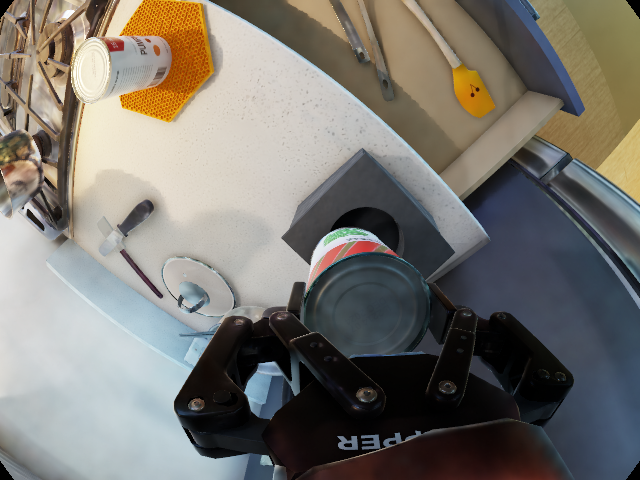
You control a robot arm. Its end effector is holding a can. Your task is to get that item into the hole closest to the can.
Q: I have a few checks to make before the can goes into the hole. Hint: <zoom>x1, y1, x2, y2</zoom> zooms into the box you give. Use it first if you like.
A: <zoom>230, 170, 440, 380</zoom>
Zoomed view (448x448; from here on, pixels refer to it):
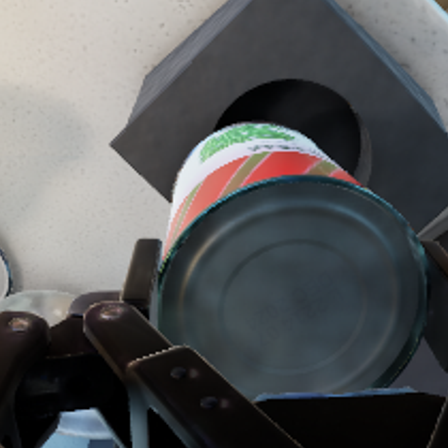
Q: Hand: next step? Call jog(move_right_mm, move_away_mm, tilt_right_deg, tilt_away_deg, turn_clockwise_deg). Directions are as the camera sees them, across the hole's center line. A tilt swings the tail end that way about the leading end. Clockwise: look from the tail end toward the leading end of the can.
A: jog(17.7, -11.0, -6, 4, 0)
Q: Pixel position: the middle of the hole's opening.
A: (290, 161)
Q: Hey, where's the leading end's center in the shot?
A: (255, 204)
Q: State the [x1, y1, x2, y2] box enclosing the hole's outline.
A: [207, 79, 371, 238]
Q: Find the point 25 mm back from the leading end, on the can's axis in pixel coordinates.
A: (261, 221)
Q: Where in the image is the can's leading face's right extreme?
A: (337, 194)
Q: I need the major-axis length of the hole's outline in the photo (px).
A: 165
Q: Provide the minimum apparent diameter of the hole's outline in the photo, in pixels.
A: 158
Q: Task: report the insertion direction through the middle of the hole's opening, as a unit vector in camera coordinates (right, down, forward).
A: [0.11, -0.25, 0.96]
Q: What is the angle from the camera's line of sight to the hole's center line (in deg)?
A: 16
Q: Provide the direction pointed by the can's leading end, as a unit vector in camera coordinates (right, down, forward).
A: [0.01, -0.17, 0.99]
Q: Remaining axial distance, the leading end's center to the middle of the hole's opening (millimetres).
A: Hard to tell from this far: probably 20 to 49 mm. A closer look would settle it.
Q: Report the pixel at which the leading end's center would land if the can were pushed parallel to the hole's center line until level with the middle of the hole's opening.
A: (256, 186)
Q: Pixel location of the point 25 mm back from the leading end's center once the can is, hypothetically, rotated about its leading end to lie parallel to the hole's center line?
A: (255, 225)
